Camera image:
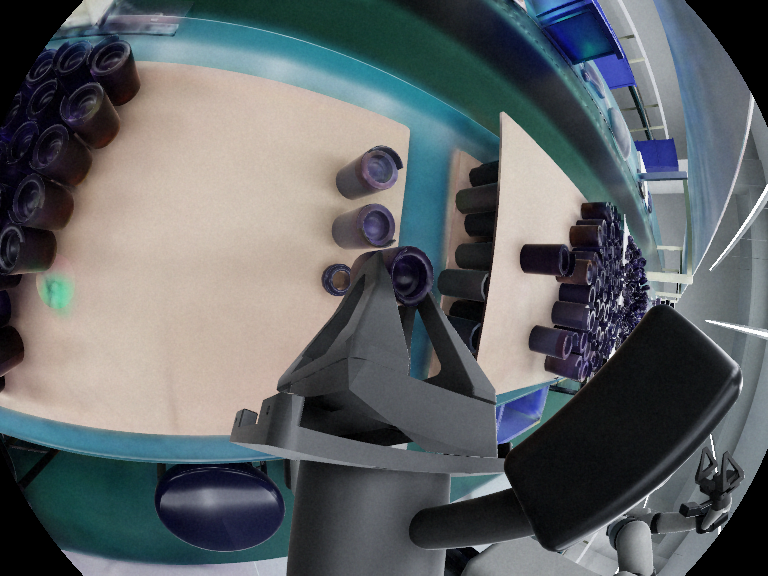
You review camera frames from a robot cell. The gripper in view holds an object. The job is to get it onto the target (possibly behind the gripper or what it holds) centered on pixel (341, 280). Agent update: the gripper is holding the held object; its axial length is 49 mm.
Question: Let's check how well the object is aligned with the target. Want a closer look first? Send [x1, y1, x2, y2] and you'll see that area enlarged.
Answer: [300, 200, 460, 360]
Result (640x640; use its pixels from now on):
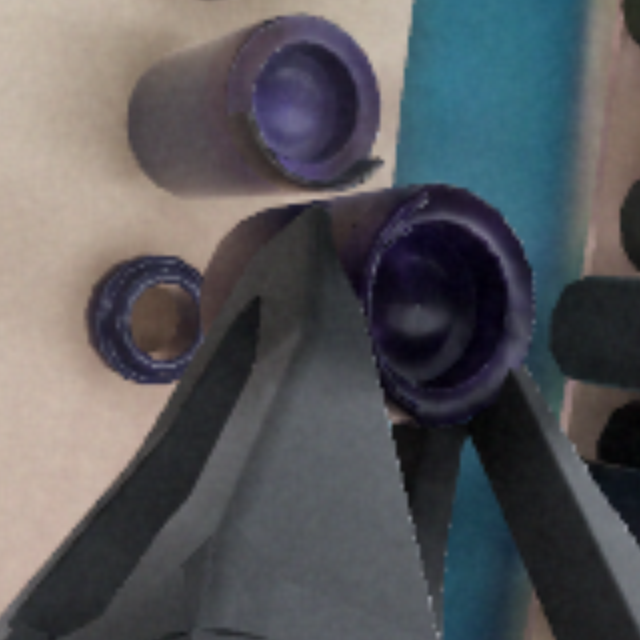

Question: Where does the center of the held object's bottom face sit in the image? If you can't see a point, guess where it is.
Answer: (288, 304)

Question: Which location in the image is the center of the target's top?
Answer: (166, 321)

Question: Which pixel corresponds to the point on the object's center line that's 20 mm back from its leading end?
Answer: (350, 304)

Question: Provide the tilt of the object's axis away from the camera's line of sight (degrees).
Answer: 26 deg

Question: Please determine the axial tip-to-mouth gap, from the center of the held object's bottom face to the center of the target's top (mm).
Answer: 41.1 mm

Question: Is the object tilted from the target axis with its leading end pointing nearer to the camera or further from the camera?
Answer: Further

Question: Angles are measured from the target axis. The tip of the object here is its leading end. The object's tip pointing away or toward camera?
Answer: away

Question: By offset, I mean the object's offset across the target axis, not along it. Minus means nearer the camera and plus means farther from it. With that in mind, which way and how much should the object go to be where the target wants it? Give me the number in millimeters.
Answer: -1.8 mm

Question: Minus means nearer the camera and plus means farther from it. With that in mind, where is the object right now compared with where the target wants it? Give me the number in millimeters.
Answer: +1.8 mm
